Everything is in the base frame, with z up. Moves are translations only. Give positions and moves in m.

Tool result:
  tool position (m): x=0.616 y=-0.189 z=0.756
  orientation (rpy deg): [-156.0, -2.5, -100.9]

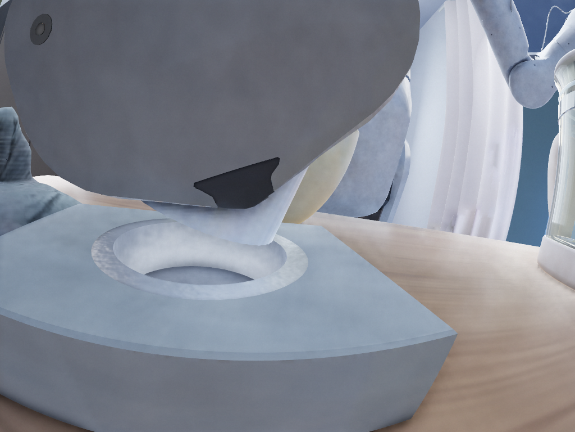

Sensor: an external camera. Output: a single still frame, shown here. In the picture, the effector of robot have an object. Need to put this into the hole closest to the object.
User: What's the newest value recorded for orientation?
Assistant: [-156.0, -2.5, -100.9]
